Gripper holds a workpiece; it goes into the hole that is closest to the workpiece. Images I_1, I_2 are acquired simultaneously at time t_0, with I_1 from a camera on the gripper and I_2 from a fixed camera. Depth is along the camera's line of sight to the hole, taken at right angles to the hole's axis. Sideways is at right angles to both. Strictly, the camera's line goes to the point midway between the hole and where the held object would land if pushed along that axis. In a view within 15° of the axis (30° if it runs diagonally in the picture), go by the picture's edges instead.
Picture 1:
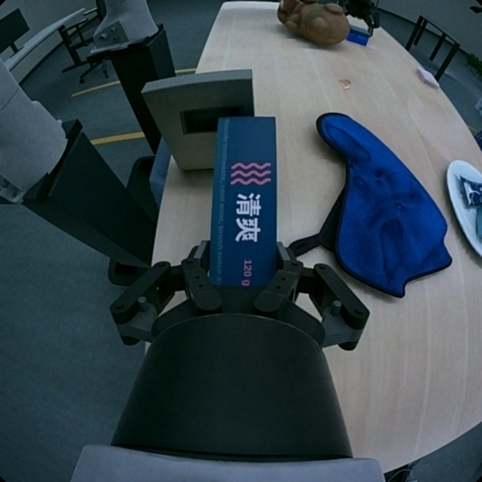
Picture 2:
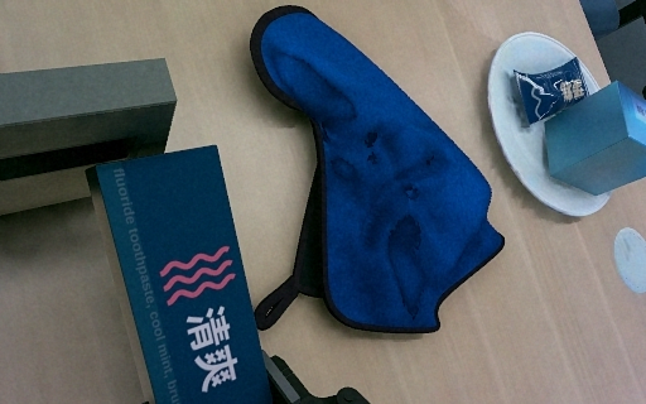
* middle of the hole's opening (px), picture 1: [210, 120]
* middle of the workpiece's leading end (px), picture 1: [245, 124]
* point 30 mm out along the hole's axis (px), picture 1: [206, 141]
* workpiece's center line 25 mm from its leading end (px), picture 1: [244, 146]
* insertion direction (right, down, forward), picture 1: [0.05, -0.94, 0.33]
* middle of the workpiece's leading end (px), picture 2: [150, 156]
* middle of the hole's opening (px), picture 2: [66, 159]
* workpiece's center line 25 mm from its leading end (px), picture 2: [163, 208]
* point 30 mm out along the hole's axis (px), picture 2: [84, 226]
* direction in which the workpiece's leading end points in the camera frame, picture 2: [-0.19, -0.97, -0.13]
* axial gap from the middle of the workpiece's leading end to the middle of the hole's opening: 4.5 mm
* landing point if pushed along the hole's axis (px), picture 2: [148, 147]
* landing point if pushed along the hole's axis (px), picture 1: [245, 121]
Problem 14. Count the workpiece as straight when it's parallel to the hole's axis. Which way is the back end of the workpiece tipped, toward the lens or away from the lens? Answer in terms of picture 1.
Away from the lens
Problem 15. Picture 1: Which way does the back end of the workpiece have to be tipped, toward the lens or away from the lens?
Toward the lens
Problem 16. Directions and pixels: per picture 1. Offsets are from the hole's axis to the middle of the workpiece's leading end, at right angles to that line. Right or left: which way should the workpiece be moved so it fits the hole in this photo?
left
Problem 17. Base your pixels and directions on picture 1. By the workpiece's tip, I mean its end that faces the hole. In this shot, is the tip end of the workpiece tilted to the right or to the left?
It's tilted to the left.
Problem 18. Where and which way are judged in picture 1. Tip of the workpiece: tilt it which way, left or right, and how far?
2° to the right
